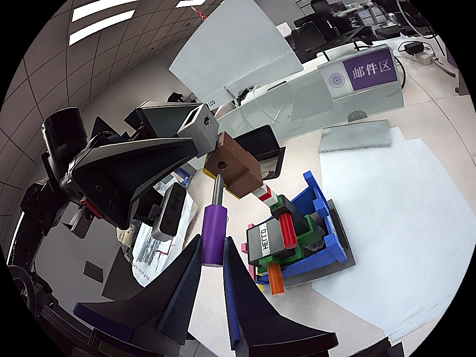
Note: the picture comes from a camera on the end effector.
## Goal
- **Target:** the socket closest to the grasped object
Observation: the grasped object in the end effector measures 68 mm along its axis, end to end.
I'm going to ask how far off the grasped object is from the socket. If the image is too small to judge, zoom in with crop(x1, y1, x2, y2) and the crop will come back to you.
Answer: crop(170, 120, 270, 220)
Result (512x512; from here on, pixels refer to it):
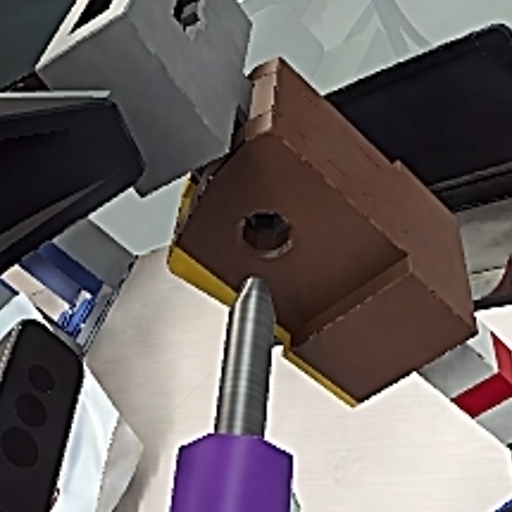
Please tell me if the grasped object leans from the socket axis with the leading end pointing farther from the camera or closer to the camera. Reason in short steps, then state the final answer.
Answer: Leading end at (255,283)
30 mm back along its center line: (236,460)
If it were straight, that would be at (242,438)
The difference has a component of 25.7 px farther from the camera
At about 4.7 px/mm, that's 25.7 / 4.7 = 5.5 mm
Its back end leans asin(5.5 / 30) = 11° that way, so its leading end points closer to the camera
So: Closer
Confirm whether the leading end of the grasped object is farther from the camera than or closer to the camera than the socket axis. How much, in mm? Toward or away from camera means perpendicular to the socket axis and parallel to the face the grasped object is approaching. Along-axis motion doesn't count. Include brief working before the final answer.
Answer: Leading end at (255,283), socket at (265,234)
Gap along the axis ≈ 6.6 mm
Pushed straight in, it lands at (258,256)
Its miss has a component of 22.4 px farther from the camera
Scale that way ≈ 5.0 px/mm
Offset = 22.4 / 5.0 = 4.5 mm
So: 4.5 mm farther
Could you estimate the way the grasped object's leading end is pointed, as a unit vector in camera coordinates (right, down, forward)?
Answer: [0.02, -0.79, 0.61]
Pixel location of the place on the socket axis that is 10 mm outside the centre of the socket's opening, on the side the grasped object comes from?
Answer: (261,276)
